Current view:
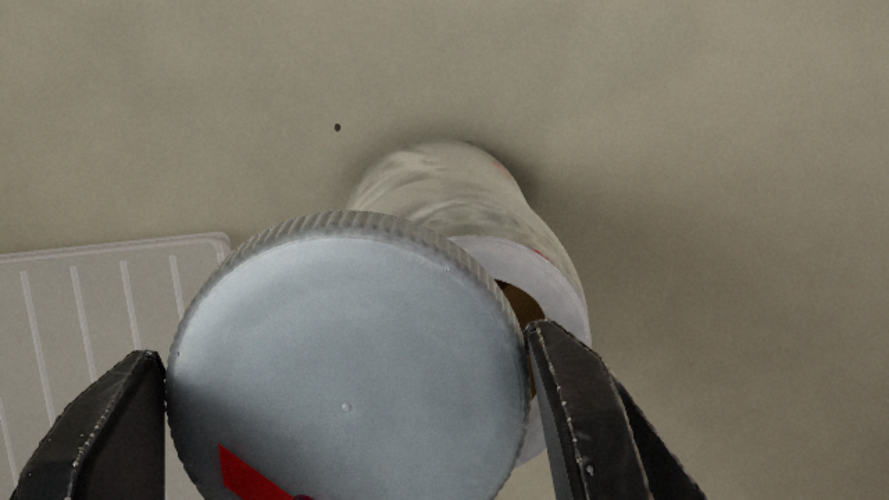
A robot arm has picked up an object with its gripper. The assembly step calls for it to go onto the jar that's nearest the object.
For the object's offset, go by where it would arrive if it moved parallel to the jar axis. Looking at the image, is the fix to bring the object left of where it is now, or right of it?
The fix is to bring it right.
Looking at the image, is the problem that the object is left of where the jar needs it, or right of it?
It's left of it.
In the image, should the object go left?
No
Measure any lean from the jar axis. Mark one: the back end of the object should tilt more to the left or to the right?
right
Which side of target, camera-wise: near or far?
Near.
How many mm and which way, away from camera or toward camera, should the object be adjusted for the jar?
12.0 mm away from the camera.
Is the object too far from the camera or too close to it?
Too close to the camera, by 12.0 mm.
